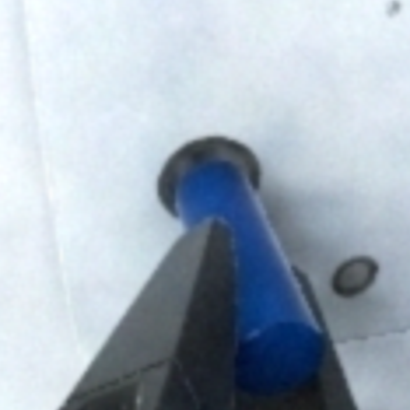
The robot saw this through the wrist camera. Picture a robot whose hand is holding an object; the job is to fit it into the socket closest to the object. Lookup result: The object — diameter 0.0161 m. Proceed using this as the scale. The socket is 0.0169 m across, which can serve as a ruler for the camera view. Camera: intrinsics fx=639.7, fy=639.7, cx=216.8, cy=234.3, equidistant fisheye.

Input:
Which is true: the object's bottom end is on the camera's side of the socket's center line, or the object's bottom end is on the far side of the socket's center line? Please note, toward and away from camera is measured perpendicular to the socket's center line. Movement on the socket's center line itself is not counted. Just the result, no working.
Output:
Far side

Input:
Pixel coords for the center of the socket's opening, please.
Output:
(209, 183)

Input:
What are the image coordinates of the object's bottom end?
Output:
(211, 192)

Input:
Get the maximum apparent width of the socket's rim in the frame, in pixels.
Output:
82

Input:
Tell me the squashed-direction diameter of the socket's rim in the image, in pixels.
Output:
68

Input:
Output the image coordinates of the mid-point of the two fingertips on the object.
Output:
(233, 251)

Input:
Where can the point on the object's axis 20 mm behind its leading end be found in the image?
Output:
(232, 248)

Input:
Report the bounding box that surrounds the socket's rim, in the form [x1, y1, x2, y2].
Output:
[169, 147, 249, 217]

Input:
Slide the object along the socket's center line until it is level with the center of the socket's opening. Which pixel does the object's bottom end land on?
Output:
(211, 190)
